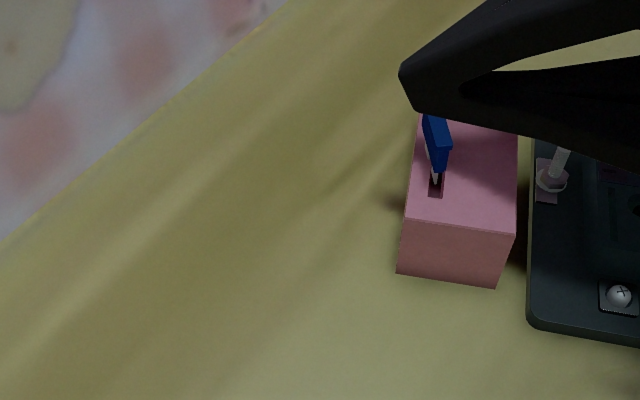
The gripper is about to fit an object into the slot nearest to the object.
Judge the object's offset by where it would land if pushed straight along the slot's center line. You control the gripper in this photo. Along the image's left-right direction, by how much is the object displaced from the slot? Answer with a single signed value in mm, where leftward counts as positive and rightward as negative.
+2.4 mm

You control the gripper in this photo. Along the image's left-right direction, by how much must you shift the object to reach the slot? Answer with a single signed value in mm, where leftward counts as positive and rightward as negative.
-2.4 mm

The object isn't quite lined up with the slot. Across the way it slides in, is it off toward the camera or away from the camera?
away

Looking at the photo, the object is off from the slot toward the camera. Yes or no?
No

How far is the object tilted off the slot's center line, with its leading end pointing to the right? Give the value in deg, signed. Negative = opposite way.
+1

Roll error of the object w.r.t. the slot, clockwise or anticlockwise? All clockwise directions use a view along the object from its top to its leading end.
anticlockwise

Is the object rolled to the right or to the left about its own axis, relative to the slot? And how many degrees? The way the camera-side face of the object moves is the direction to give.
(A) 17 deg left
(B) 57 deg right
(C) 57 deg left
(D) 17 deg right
D

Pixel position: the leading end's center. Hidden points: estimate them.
[430, 165]

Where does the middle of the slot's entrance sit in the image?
[437, 171]

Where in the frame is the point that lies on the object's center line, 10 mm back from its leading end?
[434, 140]

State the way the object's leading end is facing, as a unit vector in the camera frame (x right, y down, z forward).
[0.02, 0.61, 0.79]

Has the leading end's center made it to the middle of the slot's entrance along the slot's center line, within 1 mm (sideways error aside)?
yes

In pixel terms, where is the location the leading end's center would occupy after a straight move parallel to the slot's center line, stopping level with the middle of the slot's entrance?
[430, 165]

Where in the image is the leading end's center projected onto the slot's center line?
[437, 171]

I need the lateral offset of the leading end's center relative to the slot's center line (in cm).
0.29
